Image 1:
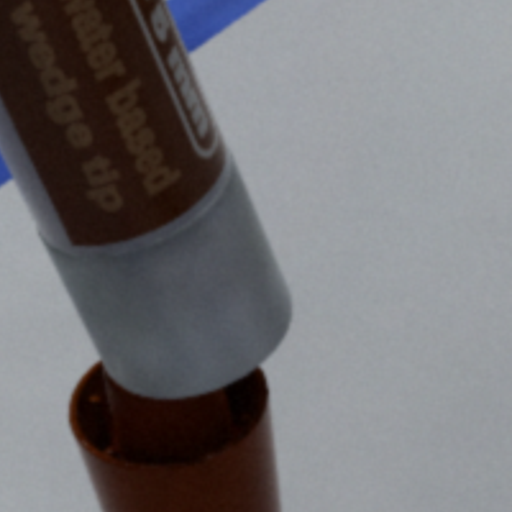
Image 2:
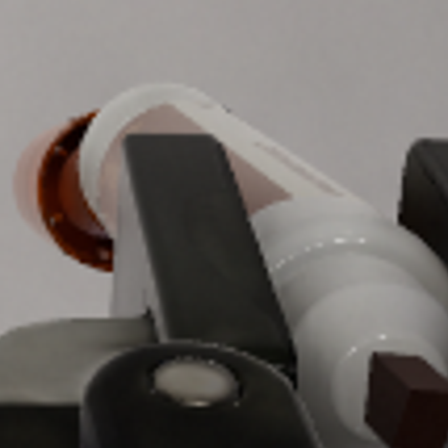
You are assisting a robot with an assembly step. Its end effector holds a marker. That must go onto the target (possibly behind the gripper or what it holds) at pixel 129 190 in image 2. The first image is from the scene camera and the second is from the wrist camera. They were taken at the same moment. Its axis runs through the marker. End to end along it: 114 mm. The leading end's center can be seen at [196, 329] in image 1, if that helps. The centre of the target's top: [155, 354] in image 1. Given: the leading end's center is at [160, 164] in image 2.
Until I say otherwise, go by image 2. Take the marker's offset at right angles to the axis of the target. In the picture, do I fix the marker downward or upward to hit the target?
Fix it downward in the picture.
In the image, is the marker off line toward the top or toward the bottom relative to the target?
Toward the top
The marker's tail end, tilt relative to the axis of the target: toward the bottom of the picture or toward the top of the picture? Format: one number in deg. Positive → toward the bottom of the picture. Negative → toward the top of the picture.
7
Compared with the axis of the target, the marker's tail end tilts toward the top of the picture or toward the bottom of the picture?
down
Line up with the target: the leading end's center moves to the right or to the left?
left
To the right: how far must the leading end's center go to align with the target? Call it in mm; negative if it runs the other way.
-2.8
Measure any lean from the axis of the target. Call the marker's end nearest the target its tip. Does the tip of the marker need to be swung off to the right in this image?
No.
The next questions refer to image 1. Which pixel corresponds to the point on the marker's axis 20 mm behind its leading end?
[116, 154]
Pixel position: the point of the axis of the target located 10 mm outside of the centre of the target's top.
[134, 266]
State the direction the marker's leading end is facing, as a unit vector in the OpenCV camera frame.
[0.43, 0.79, 0.44]
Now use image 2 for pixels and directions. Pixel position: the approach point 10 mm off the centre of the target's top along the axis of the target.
[152, 193]
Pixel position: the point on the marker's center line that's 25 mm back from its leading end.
[196, 198]
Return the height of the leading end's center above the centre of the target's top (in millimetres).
2.2 mm
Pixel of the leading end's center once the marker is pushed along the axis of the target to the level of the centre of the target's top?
[155, 163]
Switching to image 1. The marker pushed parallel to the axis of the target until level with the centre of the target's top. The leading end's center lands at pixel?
[201, 348]
